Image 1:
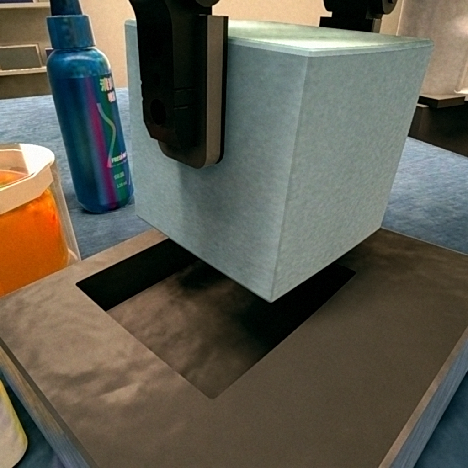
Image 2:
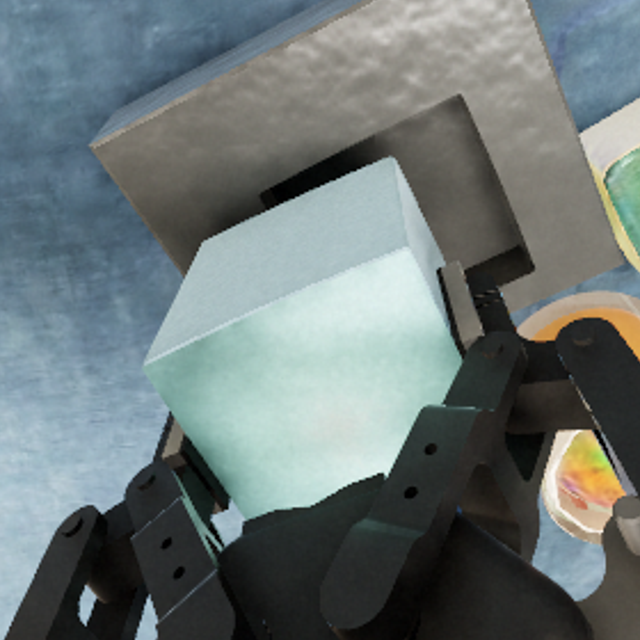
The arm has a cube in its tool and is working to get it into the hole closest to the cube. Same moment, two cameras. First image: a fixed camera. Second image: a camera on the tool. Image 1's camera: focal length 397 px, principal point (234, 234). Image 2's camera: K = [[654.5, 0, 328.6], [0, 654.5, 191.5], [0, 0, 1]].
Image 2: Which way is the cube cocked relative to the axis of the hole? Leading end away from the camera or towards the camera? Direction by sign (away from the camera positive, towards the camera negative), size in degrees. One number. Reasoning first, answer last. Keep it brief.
If it were straight, the cube would be seen about 33° from end-on
It's seen about 30° from end-on
Its tail end leans 33 - 30 = 3° towards the camera, so its leading end points away from the camera
Answer: 3
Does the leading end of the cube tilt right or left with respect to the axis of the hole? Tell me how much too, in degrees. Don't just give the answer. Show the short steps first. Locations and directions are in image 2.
Leading end at (341, 284)
50 mm back along its center line: (339, 375)
If it were straight, that would be at (355, 382)
The difference has a component of 13.4 px left
At about 3.62 px/mm, that's 13.4 / 3.62 = 3.7 mm
Its tail end leans asin(3.7 / 50) = 4° that way, so its leading end points right
Answer: 4° right
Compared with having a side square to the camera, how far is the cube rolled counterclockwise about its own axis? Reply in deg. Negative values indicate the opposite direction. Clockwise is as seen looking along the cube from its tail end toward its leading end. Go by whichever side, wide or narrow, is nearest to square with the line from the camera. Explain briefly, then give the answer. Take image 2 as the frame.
Across its leading end, its midline runs from (251, 321) to (437, 244)
Square to the camera, that would run from (239, 281) to (445, 286)
So it's rolled about 27° counterclockwise
Answer: 27
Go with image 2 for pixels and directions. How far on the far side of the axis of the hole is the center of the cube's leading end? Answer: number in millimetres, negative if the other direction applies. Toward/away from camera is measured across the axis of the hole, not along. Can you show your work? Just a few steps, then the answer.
Image 2: leading end at (341, 284), hole at (403, 232)
Image 1: leading end at (258, 223), hole at (215, 278)
Let g be the gap along the axis, d the offset away from image 2's camera, and s the offset to the right in image 2
s ≈ -25.1 mm
In image 2 it looks 10.0 mm out along the axis: 0.5 g + 0.86 d + 0.09 s = 10.0
In image 1 it looks 20.8 mm out along the axis: 0.81 g + 0.52 d - 0.27 s = 20.8
Solving: g = 13.0 mm, d = 6.7 mm
Answer: 6.7
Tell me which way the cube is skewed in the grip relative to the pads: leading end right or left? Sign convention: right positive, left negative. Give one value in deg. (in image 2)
0
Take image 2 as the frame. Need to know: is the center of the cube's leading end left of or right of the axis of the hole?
Left
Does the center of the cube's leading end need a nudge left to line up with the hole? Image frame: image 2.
No
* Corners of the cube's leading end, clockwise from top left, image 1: (132, 216), (251, 175), (382, 229), (271, 306)
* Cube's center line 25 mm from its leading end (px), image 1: (265, 164)
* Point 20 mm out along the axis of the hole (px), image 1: (211, 232)
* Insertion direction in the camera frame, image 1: [0.04, 0.87, 0.49]
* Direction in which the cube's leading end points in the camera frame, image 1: [-0.06, 0.86, 0.51]
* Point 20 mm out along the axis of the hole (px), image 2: (413, 261)
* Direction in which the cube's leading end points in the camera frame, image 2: [0.03, -0.37, 0.93]
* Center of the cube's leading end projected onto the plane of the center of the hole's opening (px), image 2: (339, 264)
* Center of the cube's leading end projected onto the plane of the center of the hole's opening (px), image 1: (259, 250)
